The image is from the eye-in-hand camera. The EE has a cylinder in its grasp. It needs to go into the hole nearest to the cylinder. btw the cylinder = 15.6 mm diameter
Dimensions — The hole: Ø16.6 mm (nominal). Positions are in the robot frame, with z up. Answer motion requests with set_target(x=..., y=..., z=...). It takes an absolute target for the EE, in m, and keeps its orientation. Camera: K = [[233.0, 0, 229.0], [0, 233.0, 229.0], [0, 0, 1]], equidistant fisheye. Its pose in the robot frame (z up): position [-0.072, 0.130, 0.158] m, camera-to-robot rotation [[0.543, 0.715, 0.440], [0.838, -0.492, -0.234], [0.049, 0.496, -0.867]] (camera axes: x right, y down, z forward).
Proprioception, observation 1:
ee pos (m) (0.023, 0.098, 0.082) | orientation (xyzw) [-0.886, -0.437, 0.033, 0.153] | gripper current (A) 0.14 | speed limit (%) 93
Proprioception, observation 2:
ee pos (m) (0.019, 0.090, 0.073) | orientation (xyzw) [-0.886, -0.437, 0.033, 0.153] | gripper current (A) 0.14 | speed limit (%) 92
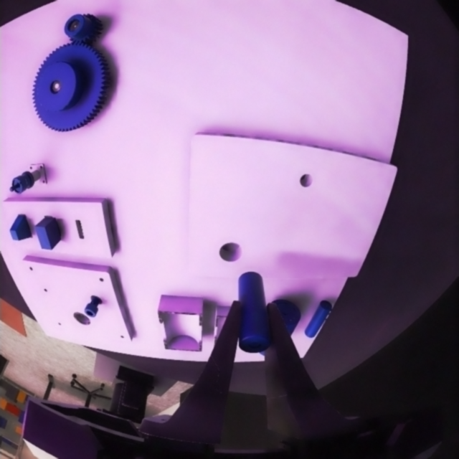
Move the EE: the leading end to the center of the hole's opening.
set_target(x=0.012, y=0.082, z=0.044)
